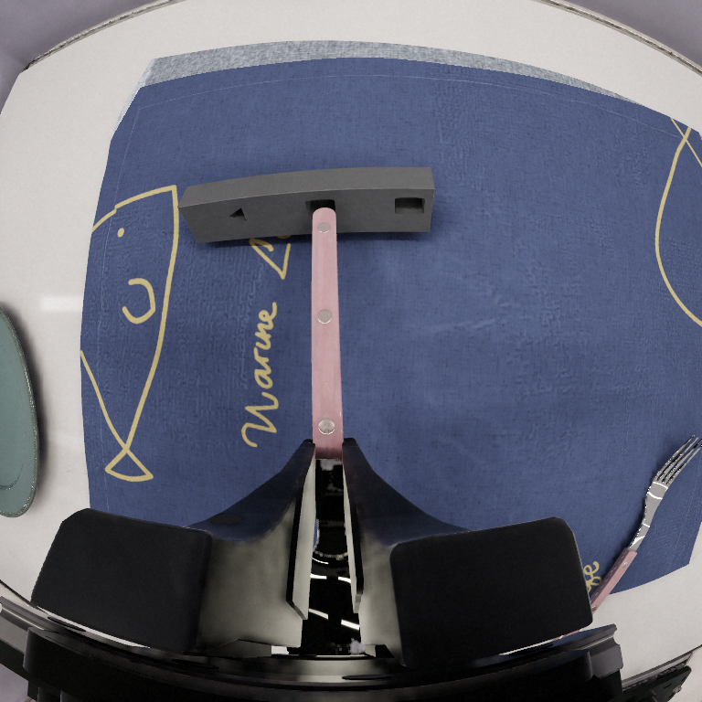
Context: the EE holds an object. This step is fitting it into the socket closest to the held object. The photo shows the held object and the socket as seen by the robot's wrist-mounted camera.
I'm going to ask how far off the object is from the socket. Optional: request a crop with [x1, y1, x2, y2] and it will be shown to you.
[250, 150, 380, 280]
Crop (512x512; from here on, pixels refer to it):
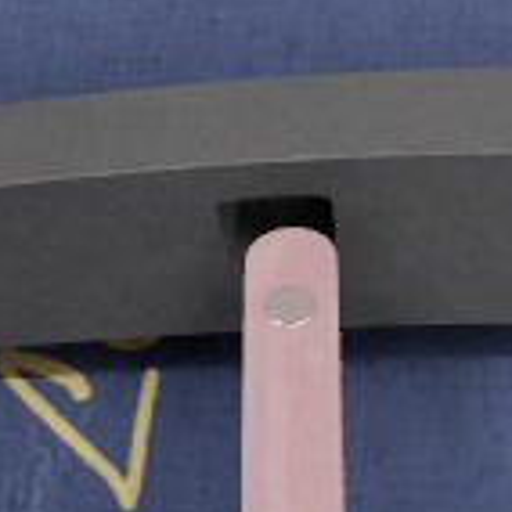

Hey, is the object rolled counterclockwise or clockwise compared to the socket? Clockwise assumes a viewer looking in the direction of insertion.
clockwise

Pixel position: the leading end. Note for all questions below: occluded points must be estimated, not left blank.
(292, 243)

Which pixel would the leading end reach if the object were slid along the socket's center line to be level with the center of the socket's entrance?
(298, 196)

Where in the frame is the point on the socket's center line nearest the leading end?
(271, 277)

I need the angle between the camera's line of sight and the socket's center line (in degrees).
42°

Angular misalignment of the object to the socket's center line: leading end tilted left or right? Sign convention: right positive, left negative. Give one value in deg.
-6

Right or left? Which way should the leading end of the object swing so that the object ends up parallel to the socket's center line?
right

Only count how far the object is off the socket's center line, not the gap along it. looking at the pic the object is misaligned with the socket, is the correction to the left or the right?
to the left

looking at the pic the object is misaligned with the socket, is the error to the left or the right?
to the right

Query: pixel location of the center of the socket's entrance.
(278, 229)

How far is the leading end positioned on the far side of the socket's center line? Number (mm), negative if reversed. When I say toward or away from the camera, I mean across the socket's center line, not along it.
-6.4

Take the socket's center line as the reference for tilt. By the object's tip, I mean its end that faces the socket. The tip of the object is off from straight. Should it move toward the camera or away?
away

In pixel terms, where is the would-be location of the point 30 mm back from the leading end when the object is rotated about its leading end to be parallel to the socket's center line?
(269, 420)

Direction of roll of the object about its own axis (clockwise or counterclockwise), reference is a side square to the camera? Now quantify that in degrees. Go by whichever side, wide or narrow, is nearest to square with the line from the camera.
counterclockwise, 3°

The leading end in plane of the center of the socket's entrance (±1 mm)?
no

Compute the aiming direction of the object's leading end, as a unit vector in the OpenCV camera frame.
[-0.04, -0.95, 0.31]
